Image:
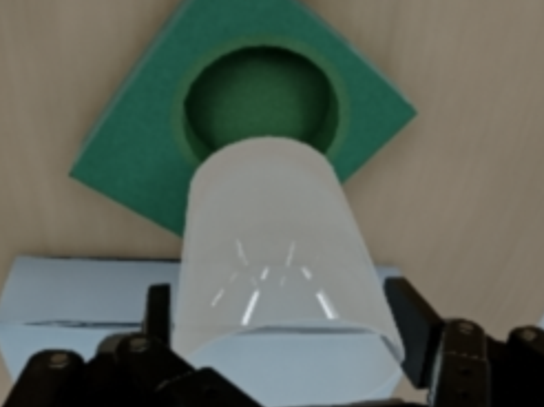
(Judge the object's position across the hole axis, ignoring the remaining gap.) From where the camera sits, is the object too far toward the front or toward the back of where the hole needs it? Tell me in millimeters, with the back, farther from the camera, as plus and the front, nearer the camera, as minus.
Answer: +21.0 mm

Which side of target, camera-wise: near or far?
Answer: Far.

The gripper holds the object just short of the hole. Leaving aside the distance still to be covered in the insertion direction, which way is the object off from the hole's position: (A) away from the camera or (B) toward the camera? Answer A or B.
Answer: A

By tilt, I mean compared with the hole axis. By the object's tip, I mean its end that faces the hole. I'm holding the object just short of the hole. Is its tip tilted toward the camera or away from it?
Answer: Toward the camera.

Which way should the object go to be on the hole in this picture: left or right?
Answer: right

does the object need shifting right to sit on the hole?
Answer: yes
